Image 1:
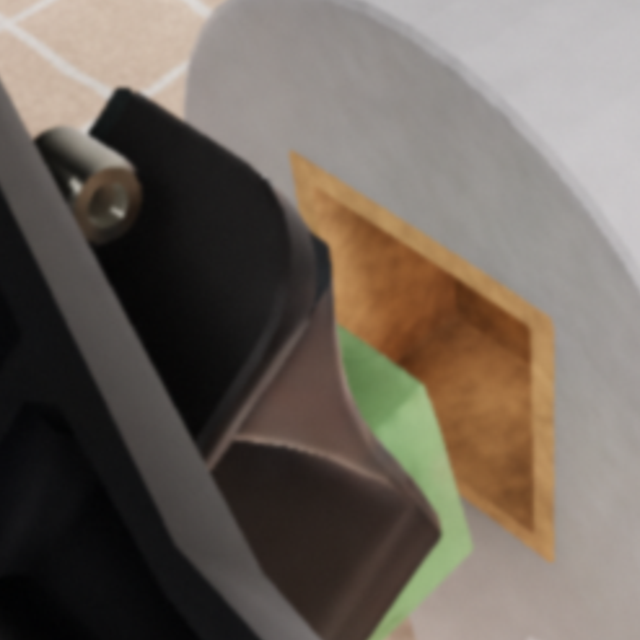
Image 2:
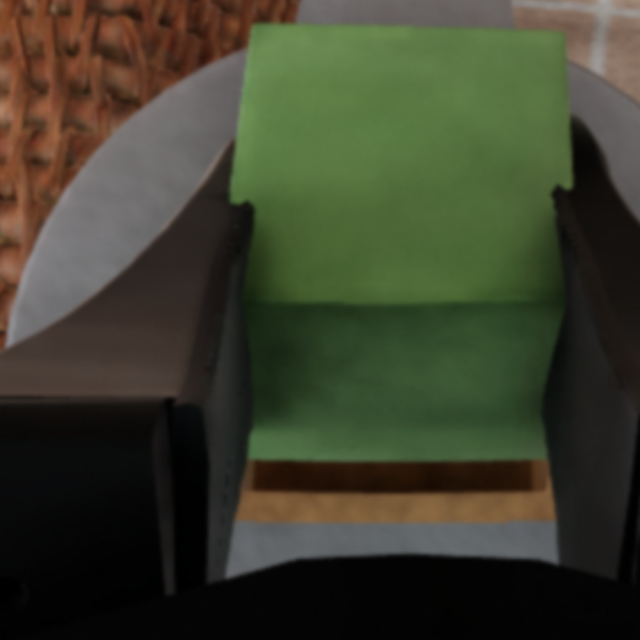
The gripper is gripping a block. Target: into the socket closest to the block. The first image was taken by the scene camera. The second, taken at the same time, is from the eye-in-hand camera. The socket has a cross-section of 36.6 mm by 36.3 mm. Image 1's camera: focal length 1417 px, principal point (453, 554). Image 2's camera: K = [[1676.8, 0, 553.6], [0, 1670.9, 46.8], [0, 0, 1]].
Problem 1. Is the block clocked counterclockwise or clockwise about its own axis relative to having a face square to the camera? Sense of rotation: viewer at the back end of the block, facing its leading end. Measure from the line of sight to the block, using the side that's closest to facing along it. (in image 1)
counterclockwise
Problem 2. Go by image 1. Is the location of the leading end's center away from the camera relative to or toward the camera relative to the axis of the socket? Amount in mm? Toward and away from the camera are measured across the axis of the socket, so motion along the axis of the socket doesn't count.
toward, 1 mm
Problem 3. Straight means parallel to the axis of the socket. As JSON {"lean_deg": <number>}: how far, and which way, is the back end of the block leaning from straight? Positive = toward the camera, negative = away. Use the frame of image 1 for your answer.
{"lean_deg": -7}
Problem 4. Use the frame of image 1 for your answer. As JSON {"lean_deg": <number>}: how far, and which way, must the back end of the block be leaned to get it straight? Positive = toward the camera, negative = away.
{"lean_deg": 7}
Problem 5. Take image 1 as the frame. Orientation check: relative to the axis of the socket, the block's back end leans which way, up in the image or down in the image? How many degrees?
down, 7°
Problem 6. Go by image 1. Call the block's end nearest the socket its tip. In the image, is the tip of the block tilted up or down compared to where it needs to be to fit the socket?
up
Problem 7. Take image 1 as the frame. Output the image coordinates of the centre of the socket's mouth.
(426, 365)
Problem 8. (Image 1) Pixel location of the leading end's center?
(355, 399)
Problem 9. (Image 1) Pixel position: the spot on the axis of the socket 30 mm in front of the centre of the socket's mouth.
(236, 505)
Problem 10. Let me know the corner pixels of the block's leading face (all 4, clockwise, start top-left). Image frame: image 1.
(219, 239), (427, 381), (480, 545), (300, 412)
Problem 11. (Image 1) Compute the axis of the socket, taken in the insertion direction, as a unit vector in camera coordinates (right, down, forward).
[0.72, -0.58, 0.38]
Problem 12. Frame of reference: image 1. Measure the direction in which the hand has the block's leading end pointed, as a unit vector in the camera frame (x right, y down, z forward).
[0.68, -0.69, 0.25]
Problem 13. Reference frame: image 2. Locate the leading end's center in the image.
(404, 329)
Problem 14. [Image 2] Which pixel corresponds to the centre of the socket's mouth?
(399, 344)
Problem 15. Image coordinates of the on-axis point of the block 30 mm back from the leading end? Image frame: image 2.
(404, 179)
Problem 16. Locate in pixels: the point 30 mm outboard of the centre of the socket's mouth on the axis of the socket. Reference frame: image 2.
(404, 245)
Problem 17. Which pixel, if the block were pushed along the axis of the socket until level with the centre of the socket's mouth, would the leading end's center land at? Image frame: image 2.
(402, 361)
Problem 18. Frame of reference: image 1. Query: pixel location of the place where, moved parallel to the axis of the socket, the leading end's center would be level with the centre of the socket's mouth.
(422, 350)
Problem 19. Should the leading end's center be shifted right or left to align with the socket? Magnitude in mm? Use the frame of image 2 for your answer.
left, 1 mm
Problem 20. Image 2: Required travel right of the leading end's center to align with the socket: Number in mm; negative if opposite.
-1
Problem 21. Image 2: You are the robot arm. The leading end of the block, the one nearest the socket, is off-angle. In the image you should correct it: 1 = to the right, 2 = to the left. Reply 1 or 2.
2
